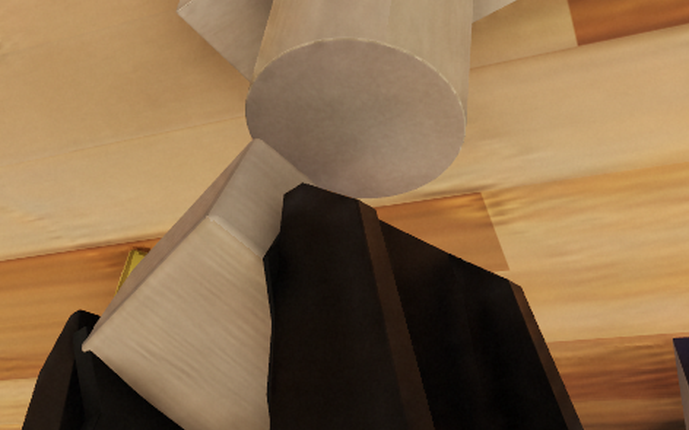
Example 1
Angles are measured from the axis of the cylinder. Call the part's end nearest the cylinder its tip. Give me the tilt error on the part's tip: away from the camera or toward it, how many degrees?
Away from the camera, 11°

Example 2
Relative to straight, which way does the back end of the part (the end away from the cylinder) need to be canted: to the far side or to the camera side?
Far side

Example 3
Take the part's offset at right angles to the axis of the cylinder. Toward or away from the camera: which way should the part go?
Toward the camera

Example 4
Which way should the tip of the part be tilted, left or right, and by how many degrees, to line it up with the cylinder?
Left, 11 degrees

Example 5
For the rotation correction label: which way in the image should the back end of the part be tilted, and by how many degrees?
Right, 11°

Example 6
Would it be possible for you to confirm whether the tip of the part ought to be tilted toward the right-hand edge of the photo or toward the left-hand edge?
It ought to be tilted toward the left-hand edge.

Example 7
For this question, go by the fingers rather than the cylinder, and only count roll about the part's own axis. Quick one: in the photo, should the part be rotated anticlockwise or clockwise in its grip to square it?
It should be rotated clockwise in its grip.

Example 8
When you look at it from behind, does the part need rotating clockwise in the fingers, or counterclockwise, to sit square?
clockwise

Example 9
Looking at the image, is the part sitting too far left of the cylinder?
Yes
